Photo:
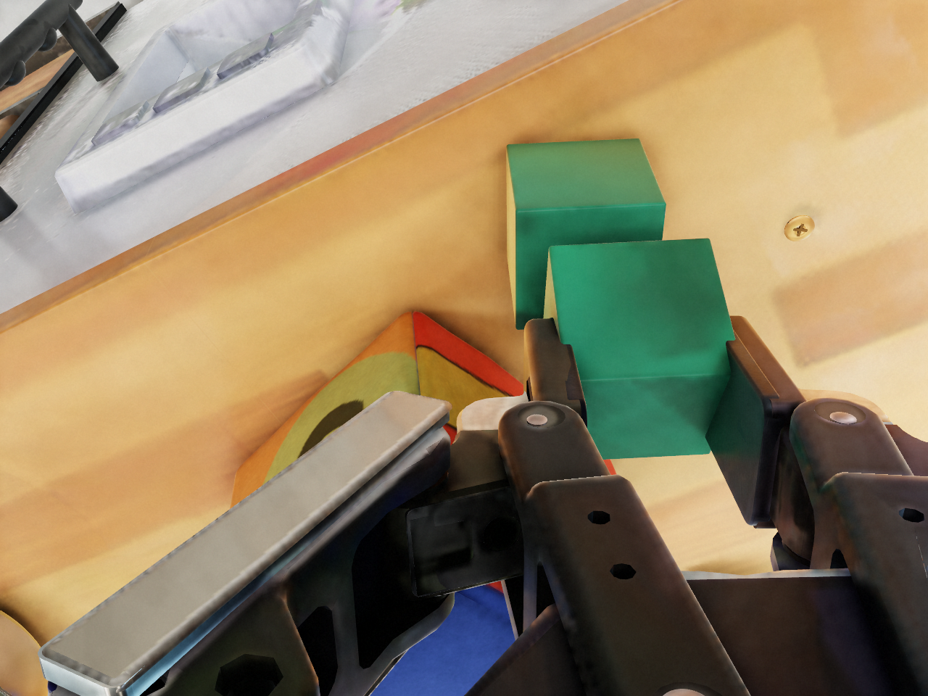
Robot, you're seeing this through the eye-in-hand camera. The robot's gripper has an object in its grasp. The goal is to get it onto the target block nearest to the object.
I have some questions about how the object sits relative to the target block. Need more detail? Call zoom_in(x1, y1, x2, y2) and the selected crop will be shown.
zoom_in(390, 60, 830, 500)
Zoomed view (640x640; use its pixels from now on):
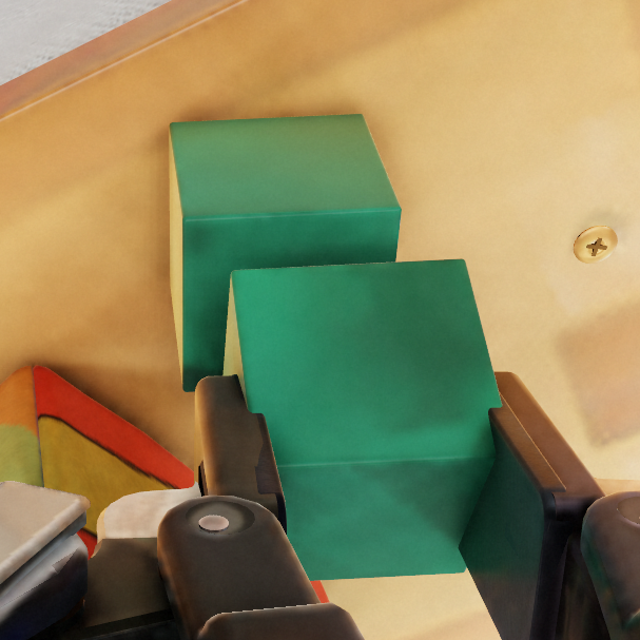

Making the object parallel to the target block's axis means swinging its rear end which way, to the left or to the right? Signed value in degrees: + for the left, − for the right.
-4

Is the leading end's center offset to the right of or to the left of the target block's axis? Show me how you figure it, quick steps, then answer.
Leading end at (334, 333), target block at (287, 305)
Gap along the axis ≈ 9.3 mm
Pushed straight on, it lands at (323, 296)
Its miss has a component of 37.6 px to the right
Scale that way ≈ 7.3 px/mm
Offset = 37.6 / 7.3 = 5.2 mm
Answer: Right

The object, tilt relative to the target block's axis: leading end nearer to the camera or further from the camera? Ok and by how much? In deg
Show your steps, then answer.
If it were straight, the object would be seen about 36° from end-on
It's seen about 54° from end-on
Its rear end leans 54 - 36 = 18° further from the camera, so its leading end points nearer to the camera
Answer: Nearer, 18°

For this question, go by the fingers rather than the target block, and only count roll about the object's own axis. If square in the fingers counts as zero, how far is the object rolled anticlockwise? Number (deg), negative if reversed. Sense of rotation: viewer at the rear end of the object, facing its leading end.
0

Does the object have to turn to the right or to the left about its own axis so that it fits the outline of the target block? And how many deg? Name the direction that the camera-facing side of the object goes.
0°

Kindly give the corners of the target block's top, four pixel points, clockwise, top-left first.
(181, 217), (404, 207), (383, 385), (182, 395)

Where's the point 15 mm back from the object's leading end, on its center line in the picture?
(351, 427)

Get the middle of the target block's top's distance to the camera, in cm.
18.8 cm
